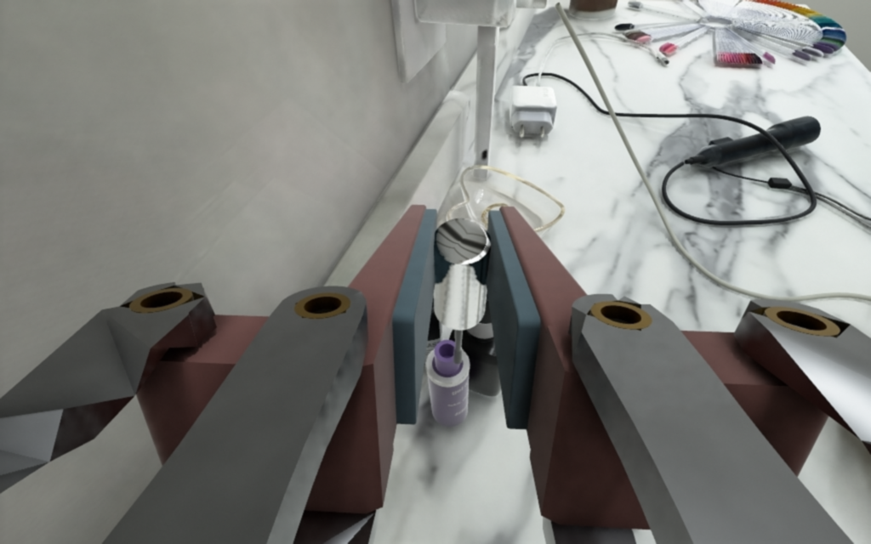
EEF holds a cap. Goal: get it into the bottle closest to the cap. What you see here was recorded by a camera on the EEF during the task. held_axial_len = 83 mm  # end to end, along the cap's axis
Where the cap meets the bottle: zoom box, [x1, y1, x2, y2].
[400, 310, 500, 410]
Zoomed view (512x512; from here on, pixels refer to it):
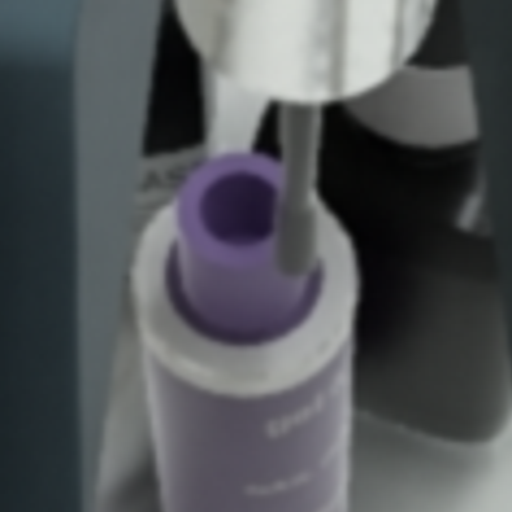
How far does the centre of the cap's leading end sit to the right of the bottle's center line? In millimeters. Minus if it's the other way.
4.5
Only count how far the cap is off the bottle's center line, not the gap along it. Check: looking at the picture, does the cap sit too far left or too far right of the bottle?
Too far right
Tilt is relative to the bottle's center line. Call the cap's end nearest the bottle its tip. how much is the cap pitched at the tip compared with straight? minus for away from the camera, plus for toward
-9°
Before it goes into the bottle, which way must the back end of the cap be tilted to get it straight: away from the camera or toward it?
The back end must be tilted 9° away from the camera.
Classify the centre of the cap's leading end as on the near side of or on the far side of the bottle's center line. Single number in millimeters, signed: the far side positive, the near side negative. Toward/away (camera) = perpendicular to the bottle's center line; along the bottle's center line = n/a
-5.4
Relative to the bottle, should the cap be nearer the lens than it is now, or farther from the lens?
Farther
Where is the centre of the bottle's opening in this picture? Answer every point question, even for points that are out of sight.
(241, 208)
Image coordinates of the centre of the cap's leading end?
(295, 254)
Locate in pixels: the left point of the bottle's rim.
(198, 209)
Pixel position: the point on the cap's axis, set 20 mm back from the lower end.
(298, 158)
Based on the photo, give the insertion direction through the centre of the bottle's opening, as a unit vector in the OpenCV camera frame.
[0.05, 0.67, 0.74]
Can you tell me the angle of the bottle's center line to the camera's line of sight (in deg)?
31
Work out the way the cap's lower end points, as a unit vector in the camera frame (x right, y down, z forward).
[0.04, 0.54, 0.84]
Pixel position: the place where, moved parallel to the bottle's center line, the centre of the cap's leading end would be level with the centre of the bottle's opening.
(295, 265)
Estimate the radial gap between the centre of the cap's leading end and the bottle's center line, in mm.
7.0
